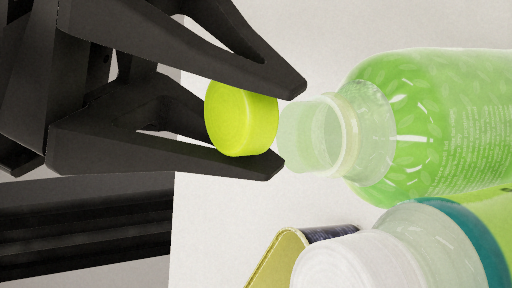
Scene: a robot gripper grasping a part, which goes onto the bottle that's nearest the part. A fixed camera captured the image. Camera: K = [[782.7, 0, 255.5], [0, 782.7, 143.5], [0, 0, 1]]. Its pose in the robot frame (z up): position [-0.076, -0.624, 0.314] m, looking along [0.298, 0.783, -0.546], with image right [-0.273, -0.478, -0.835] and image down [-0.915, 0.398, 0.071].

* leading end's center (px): (253, 111)
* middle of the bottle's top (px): (296, 137)
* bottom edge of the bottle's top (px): (298, 173)
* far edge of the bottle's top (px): (275, 138)
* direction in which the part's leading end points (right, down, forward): [0.82, -0.09, 0.57]
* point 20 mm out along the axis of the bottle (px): (249, 141)
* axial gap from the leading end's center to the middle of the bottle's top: 15 mm
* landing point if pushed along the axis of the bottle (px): (287, 109)
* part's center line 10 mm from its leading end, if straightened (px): (228, 112)

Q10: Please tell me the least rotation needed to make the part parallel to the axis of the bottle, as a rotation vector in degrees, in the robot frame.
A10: [-1, 2, 0]

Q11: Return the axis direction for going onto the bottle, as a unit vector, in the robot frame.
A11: [0.00, 0.00, -1.00]

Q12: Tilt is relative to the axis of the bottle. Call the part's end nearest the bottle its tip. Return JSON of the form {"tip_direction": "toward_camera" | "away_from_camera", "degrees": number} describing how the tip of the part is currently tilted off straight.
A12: {"tip_direction": "away_from_camera", "degrees": 2}

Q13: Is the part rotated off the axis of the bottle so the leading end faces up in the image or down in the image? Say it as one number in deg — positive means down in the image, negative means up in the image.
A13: -1

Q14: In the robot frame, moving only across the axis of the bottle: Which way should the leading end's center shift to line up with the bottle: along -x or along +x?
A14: -x

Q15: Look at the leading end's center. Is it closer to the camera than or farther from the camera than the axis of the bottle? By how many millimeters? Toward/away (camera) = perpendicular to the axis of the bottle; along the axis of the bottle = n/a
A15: farther, 4 mm

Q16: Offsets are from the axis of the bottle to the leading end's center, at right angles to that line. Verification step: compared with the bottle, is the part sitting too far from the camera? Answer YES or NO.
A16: YES
